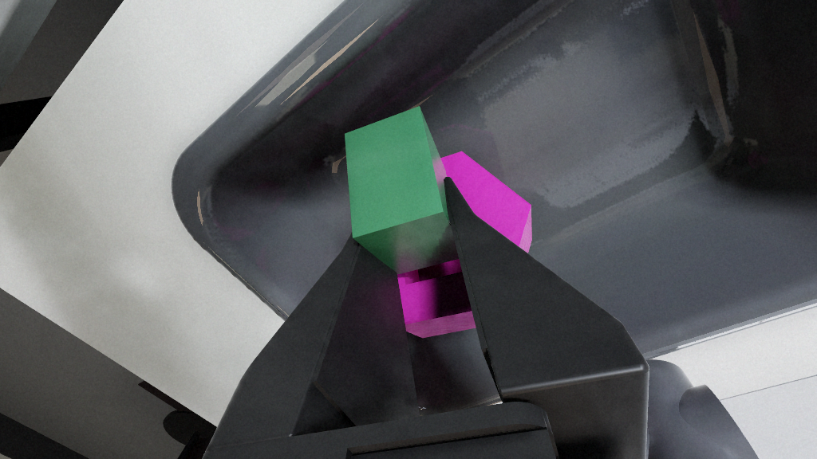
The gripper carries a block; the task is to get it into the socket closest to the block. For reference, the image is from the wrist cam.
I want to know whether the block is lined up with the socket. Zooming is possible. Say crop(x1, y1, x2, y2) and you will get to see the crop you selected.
crop(360, 120, 540, 300)
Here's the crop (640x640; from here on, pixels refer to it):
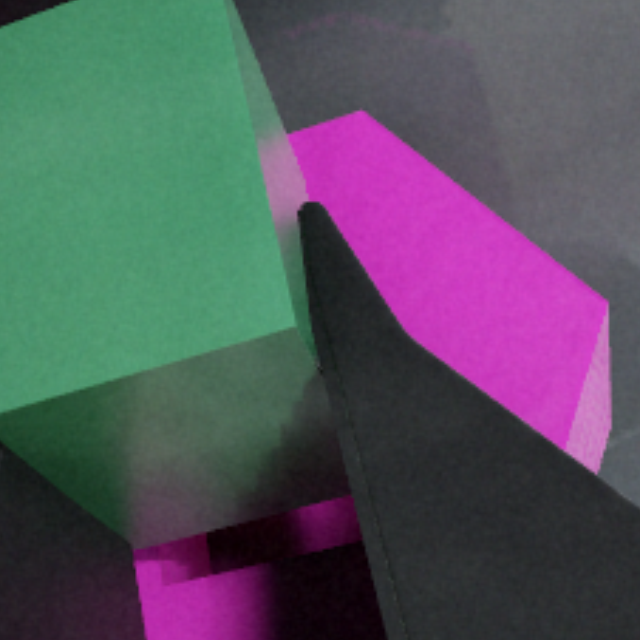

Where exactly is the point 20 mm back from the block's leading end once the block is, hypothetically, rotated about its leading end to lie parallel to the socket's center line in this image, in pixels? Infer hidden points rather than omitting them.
(161, 264)

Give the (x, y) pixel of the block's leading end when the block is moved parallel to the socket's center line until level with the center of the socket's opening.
(243, 385)

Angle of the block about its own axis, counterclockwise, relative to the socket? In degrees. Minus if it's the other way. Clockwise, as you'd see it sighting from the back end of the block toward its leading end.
0.9

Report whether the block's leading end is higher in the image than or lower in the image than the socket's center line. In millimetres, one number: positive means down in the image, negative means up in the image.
-1.4

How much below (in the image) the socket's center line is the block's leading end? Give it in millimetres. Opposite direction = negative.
-1.4

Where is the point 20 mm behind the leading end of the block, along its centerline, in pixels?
(163, 265)

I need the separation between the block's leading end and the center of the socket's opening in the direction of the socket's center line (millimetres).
8.0

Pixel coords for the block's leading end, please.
(222, 355)

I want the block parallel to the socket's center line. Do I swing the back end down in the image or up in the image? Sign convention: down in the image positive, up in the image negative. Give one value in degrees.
-0.3

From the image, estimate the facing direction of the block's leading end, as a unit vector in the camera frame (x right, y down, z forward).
[0.32, 0.40, 0.86]

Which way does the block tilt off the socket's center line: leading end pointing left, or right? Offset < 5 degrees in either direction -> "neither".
neither

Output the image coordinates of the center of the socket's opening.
(251, 395)
